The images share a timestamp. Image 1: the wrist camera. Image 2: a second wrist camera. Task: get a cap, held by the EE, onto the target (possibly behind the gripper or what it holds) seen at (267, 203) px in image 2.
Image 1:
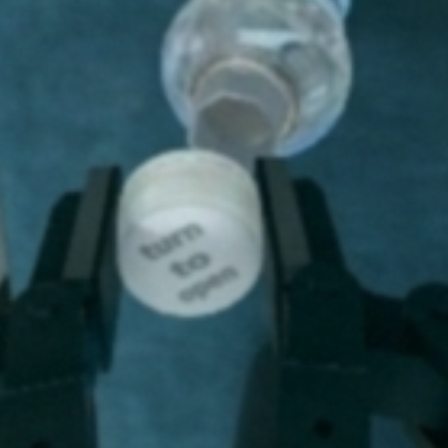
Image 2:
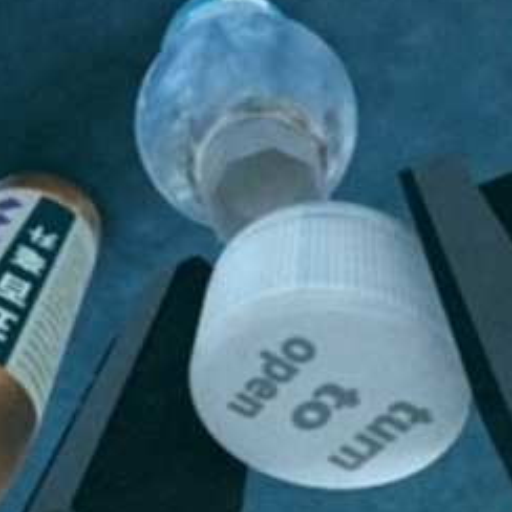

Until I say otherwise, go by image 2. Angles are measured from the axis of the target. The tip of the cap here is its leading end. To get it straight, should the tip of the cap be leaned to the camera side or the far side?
Lean it 4° to the camera side.
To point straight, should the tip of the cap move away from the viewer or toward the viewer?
toward
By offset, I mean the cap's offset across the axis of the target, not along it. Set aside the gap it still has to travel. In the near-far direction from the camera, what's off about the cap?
It's too near the camera.
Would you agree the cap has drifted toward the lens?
Yes
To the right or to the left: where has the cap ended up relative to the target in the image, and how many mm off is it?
To the right, 4 mm
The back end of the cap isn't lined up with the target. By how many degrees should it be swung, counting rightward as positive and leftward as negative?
+13°
